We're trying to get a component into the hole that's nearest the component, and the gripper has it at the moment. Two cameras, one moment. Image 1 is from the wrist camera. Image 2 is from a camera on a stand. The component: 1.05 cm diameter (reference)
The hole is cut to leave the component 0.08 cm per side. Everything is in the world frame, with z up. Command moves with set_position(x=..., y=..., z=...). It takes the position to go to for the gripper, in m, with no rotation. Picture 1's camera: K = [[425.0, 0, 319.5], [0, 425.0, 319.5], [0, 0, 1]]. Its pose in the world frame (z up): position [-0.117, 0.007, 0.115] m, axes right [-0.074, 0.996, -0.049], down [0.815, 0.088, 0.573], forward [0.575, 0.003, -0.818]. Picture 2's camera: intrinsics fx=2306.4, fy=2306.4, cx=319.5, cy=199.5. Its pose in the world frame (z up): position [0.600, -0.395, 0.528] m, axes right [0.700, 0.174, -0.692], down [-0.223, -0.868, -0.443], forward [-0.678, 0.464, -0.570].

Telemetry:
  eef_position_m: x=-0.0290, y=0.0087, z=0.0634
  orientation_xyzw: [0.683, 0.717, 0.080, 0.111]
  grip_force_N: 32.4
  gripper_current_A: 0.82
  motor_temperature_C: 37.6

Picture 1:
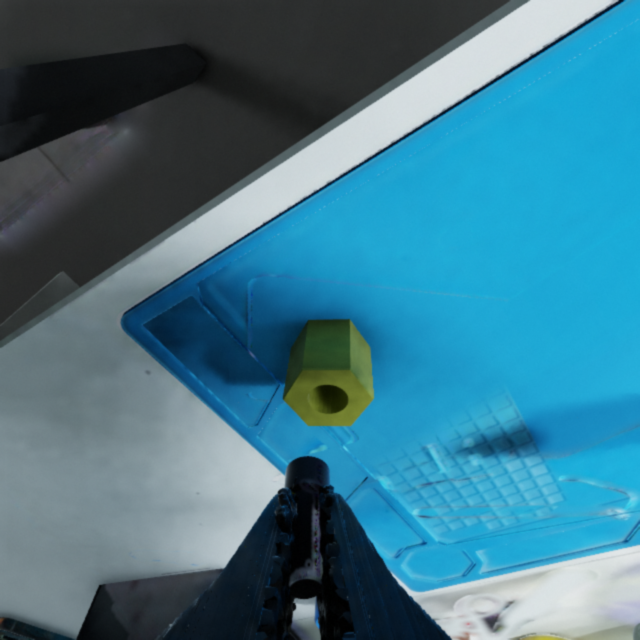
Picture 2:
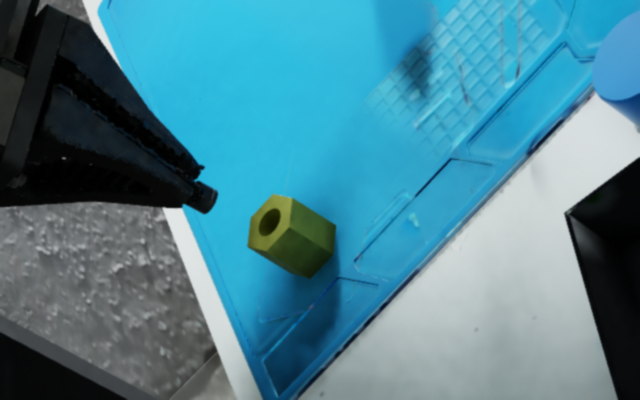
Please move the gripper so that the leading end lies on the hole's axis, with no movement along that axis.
set_position(x=-0.0254, y=0.0129, z=0.0634)

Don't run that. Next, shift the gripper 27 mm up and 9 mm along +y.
set_position(x=-0.0290, y=0.0177, z=0.0904)
